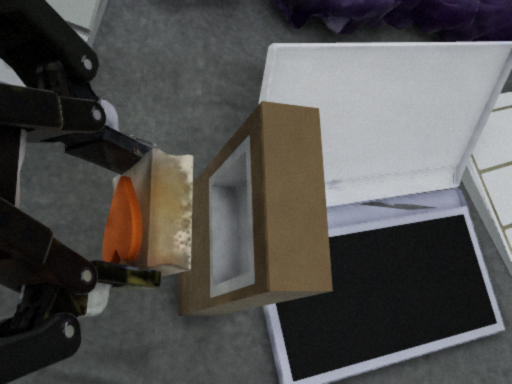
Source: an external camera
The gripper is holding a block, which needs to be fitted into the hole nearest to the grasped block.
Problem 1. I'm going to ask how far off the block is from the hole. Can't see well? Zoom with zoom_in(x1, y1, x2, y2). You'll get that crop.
zoom_in(80, 60, 350, 330)
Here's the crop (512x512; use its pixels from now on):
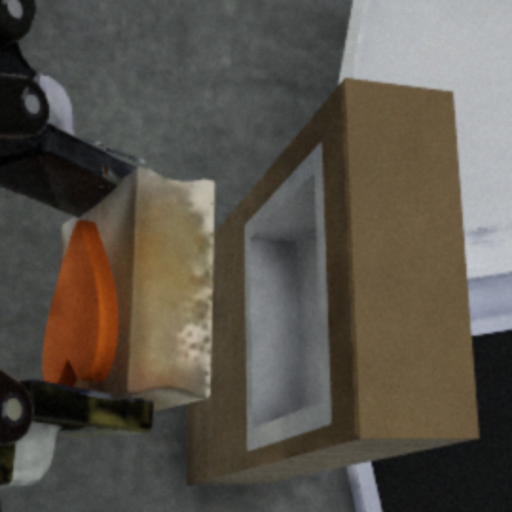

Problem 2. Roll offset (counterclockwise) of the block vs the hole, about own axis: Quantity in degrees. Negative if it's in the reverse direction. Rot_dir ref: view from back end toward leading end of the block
-0.9

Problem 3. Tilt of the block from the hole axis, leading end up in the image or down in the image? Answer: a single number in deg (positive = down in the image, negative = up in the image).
3.9

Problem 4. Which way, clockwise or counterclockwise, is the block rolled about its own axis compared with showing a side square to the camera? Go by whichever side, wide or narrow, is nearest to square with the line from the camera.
counterclockwise

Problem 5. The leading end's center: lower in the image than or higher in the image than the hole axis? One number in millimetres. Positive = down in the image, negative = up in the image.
1

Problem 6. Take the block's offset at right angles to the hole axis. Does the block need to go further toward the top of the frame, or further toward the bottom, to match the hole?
Further toward the top

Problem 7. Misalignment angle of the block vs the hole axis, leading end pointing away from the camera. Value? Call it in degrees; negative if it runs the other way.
12.1
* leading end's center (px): (166, 307)
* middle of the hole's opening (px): (281, 309)
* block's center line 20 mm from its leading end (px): (83, 297)
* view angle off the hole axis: 72.9°
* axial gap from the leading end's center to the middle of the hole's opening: 28 mm
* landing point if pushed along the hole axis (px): (282, 312)
